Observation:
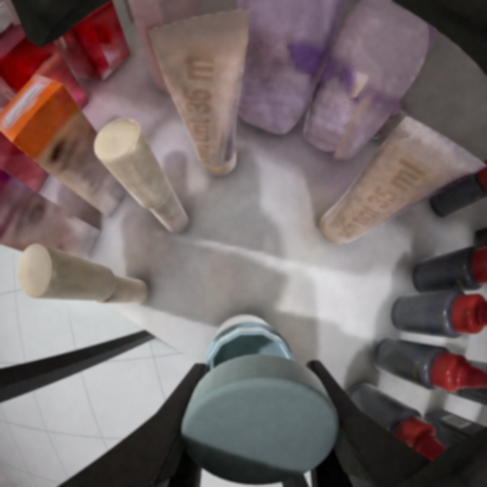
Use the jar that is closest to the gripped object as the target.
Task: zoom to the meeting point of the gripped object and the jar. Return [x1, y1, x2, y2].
[120, 277, 330, 487]
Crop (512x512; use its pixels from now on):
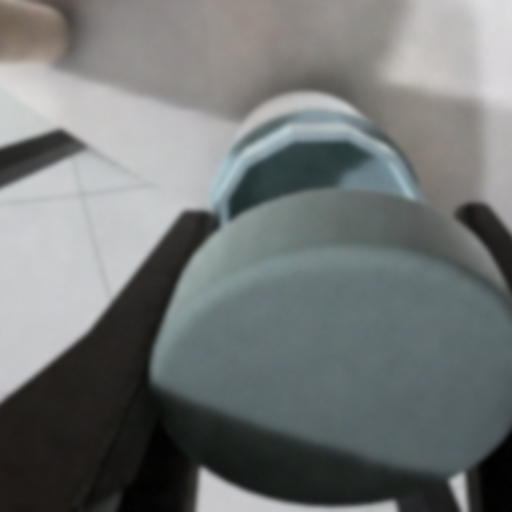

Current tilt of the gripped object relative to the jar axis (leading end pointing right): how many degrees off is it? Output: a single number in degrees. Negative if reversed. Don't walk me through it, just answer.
5

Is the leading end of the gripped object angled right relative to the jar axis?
yes

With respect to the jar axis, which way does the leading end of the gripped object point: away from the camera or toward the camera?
toward

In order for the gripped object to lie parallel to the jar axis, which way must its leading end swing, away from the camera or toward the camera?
away

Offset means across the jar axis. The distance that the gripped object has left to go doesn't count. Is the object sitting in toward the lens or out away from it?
out

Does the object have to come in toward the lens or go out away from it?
in
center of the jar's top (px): [320, 235]
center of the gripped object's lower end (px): [339, 325]
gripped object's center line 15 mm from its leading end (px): [344, 402]
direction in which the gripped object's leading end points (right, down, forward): [0.02, 0.02, 1.00]

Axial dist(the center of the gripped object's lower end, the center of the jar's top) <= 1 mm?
no
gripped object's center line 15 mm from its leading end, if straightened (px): [353, 381]
